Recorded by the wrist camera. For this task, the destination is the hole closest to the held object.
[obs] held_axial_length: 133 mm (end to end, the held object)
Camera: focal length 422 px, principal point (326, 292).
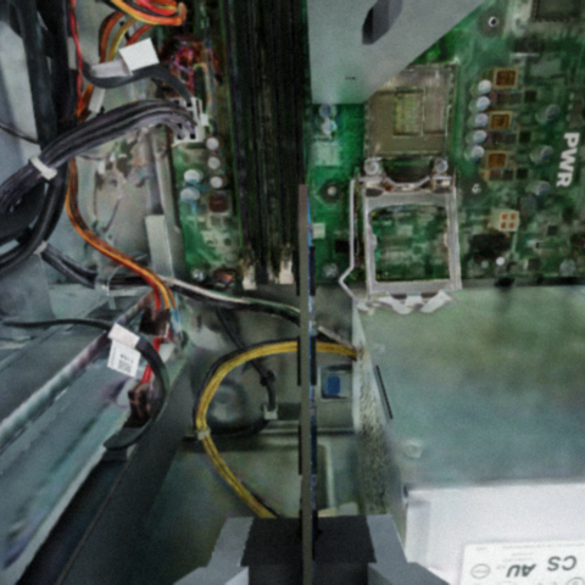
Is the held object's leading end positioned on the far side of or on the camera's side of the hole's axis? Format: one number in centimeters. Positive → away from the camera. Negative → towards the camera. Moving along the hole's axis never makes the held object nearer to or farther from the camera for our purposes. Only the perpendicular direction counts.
-0.16

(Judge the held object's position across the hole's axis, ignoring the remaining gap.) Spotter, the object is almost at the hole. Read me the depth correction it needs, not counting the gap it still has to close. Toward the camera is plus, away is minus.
-1.6 mm

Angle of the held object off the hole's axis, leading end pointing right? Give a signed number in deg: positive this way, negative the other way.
-0.5

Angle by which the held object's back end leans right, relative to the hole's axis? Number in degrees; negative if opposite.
0.5

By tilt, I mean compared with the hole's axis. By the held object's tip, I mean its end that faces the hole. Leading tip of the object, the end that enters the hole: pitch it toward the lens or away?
Toward the lens

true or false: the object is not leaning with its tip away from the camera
false

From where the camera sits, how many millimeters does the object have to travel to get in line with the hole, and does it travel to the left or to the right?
12.4 mm, to the right

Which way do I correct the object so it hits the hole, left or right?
right
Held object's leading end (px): (305, 204)
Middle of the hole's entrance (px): (379, 22)
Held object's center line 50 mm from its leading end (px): (308, 480)
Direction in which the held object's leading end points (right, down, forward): [-0.01, -1.00, -0.02]
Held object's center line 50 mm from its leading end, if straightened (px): (312, 435)
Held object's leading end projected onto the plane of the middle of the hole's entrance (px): (300, 21)
